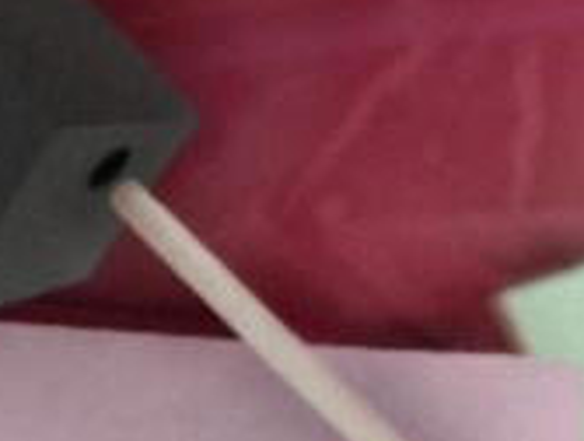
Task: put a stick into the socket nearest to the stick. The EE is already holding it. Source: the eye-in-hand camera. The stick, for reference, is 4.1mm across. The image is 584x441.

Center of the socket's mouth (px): (109, 168)
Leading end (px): (122, 191)
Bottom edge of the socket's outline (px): (89, 188)
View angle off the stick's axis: 59°
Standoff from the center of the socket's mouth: 3 mm
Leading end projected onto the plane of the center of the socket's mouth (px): (105, 173)
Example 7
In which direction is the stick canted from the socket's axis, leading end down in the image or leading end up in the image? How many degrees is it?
Down, 1°
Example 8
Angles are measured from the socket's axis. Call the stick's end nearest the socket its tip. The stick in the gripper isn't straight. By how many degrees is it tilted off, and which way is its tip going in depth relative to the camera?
9°, tip away from the camera
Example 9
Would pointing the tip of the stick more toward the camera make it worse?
No
